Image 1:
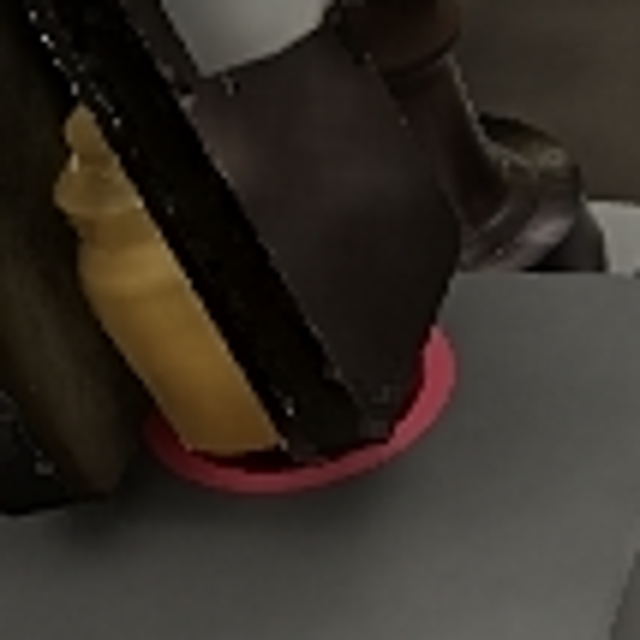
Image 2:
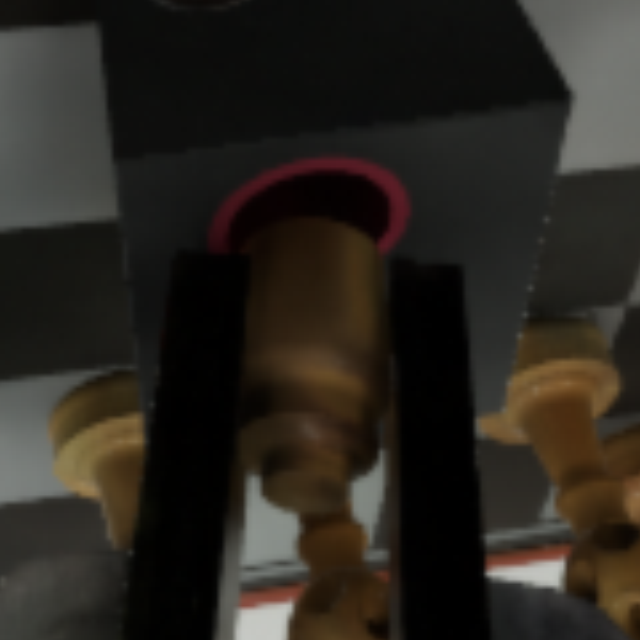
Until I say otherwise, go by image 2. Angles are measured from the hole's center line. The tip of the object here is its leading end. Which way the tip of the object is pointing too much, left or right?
It points too much to the right.

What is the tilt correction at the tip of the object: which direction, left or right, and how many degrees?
Left, 14.3°

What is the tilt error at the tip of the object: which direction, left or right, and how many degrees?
Right, 14.3°

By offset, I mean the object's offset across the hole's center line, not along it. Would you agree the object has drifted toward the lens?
No

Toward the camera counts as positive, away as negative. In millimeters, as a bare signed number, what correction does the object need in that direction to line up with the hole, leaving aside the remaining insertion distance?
2.2
